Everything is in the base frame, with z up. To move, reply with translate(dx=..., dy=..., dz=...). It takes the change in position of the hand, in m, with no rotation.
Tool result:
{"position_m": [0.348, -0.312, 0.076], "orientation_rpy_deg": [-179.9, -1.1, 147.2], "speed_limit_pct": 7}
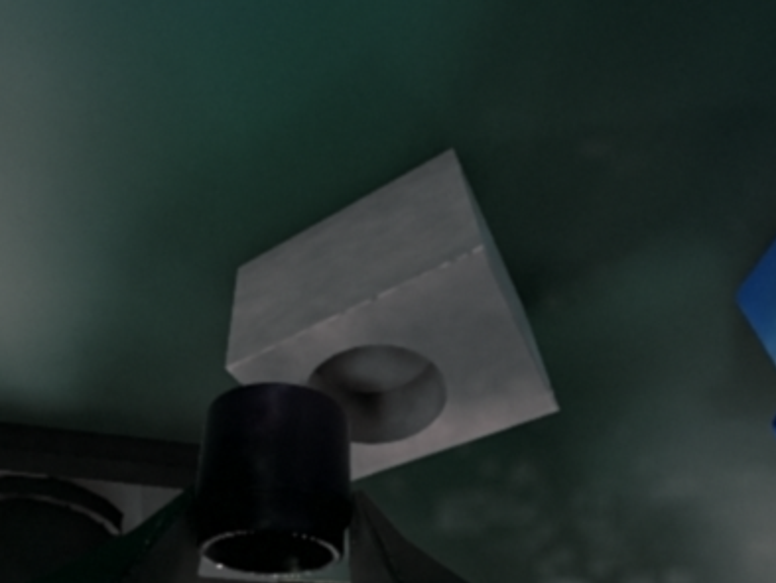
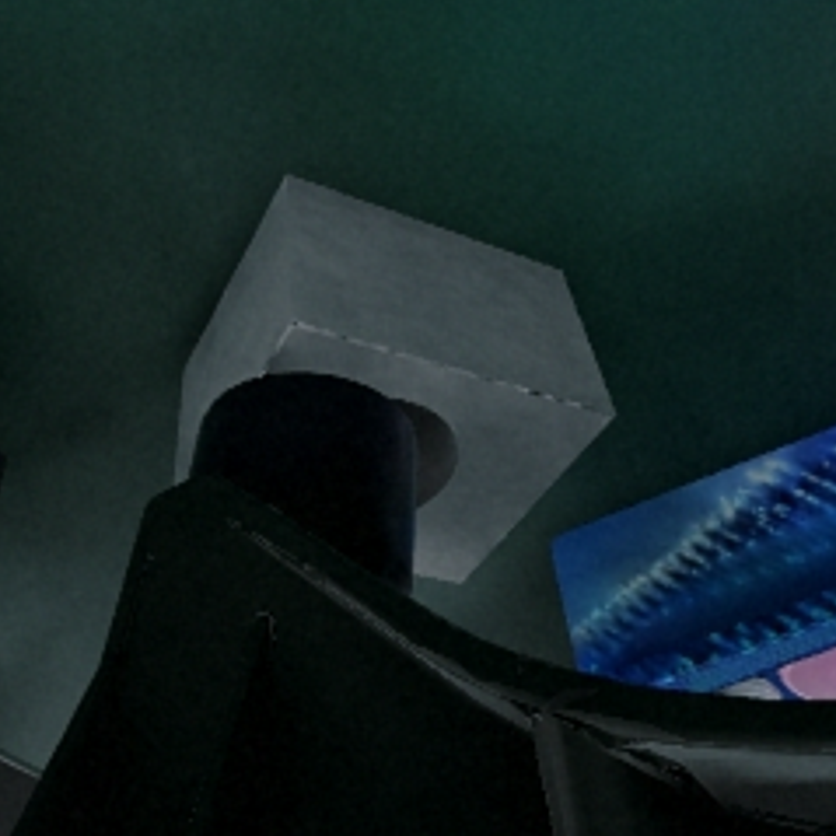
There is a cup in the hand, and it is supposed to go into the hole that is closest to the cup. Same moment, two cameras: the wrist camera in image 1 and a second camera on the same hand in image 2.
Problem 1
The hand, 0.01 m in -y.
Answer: translate(dx=0.000, dy=-0.010, dz=0.000)
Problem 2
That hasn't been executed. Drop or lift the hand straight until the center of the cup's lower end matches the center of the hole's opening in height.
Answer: translate(dx=0.000, dy=0.000, dz=-0.013)
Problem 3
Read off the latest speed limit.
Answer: 7%
